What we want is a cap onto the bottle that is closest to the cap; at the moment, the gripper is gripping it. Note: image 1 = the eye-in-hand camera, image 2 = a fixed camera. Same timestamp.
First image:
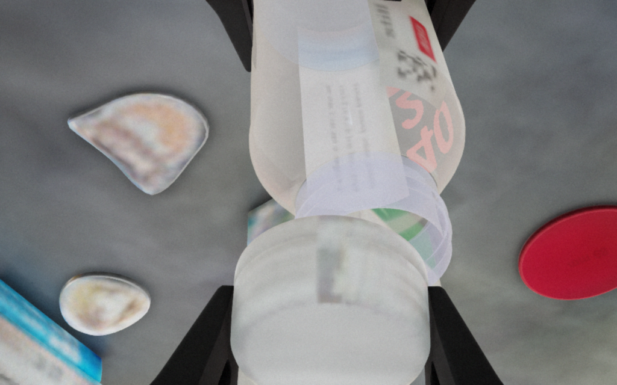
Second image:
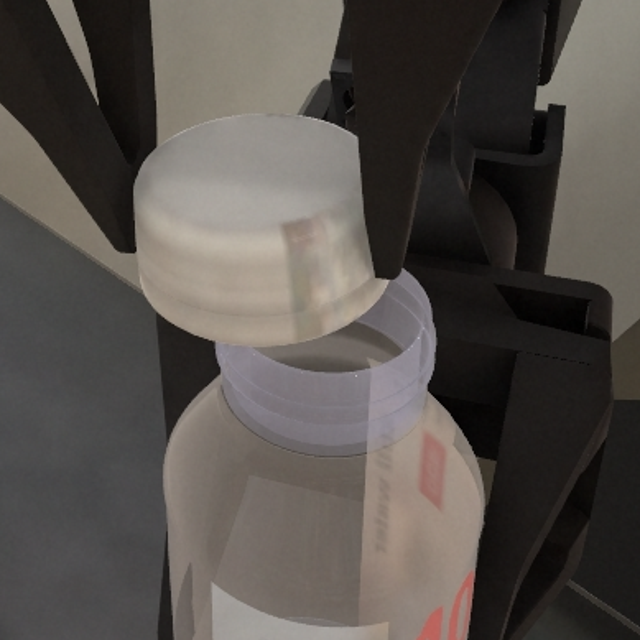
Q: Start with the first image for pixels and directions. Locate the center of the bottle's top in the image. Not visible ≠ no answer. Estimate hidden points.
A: [375, 260]

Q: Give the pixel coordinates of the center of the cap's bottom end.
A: [330, 280]

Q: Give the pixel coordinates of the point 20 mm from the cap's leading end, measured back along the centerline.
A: [329, 356]

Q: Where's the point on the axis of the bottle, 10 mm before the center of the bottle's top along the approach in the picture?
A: [380, 295]

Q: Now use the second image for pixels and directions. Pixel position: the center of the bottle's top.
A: [323, 303]

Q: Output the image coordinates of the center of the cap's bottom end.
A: [263, 269]

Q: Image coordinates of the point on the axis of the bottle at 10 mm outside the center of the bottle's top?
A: [325, 256]

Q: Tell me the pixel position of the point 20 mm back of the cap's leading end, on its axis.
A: [253, 170]

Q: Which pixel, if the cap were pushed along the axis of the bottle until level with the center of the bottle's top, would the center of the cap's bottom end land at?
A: [263, 292]

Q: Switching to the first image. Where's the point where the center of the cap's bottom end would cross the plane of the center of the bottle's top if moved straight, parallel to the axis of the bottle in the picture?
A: [329, 263]

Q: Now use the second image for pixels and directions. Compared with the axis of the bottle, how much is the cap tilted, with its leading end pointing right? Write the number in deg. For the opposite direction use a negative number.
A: 4

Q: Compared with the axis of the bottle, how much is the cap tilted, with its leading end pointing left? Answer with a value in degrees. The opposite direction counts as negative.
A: -4

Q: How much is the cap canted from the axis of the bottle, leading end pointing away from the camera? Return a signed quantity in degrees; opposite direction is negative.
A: -2

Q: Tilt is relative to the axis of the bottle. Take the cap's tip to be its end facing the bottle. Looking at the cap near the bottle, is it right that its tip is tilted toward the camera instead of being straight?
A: Yes

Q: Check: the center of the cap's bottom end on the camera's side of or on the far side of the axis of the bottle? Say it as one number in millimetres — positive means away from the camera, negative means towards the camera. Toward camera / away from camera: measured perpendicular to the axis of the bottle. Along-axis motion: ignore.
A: 2.2

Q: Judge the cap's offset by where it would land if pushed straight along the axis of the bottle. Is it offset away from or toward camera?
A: Away

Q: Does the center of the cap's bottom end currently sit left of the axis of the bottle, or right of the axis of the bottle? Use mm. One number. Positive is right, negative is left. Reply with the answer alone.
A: -10.0

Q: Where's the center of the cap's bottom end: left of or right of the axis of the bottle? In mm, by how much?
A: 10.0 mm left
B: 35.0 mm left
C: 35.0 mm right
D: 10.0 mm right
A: A

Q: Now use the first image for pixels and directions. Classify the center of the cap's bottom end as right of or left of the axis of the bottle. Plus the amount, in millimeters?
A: left, 10.2 mm

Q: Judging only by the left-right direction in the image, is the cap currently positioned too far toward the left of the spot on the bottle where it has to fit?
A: Yes
